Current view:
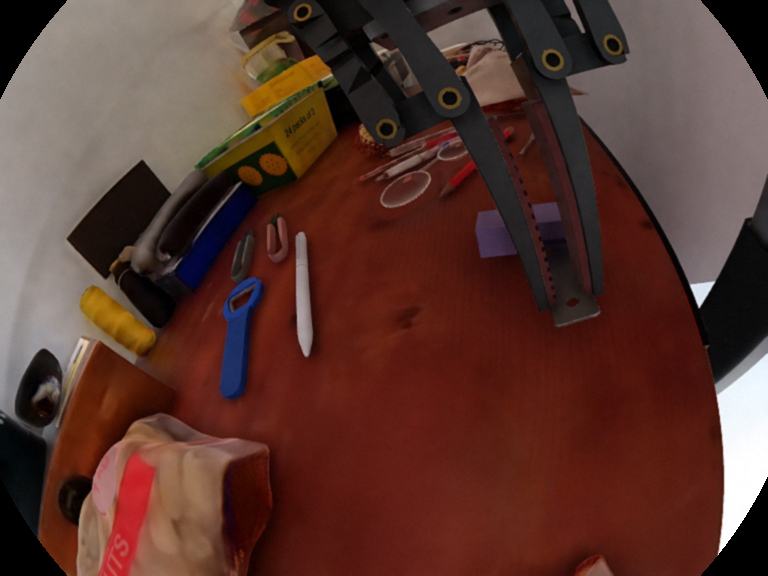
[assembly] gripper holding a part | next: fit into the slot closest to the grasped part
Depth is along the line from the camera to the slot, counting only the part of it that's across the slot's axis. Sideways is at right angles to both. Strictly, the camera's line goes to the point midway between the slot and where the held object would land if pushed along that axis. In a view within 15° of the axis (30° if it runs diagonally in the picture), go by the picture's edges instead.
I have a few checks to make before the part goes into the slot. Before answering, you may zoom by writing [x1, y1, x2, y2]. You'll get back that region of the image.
[480, 210, 620, 350]
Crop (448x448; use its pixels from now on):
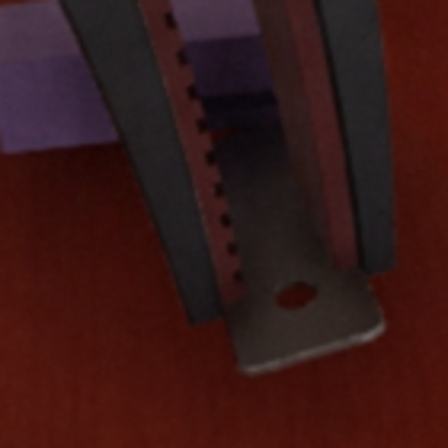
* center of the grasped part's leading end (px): (231, 138)
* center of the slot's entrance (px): (218, 103)
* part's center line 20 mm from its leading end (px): (262, 212)
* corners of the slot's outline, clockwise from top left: (155, 102), (279, 89), (279, 105), (157, 118)
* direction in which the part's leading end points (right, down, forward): [0.26, -0.58, 0.77]
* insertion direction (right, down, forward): [0.33, -0.54, 0.77]
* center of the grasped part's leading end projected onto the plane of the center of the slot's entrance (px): (229, 132)
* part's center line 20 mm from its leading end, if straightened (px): (253, 206)
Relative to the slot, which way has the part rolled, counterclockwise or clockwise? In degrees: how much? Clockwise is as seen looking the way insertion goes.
12.1 deg counterclockwise
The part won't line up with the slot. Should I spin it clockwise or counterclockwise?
Spin it 12.1° clockwise.
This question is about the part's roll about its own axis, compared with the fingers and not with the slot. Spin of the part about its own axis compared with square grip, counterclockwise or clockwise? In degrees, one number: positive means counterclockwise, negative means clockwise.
+1.7
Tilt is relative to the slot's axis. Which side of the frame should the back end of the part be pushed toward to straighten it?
Left
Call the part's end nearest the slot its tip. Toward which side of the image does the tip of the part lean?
Left
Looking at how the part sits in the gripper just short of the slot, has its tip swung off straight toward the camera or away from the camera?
Its tip has swung 3.8° toward the camera.
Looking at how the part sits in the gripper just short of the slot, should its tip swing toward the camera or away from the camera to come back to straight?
Its tip should swing 3.8° away from the camera.
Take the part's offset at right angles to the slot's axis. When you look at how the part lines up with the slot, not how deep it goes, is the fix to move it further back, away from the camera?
No
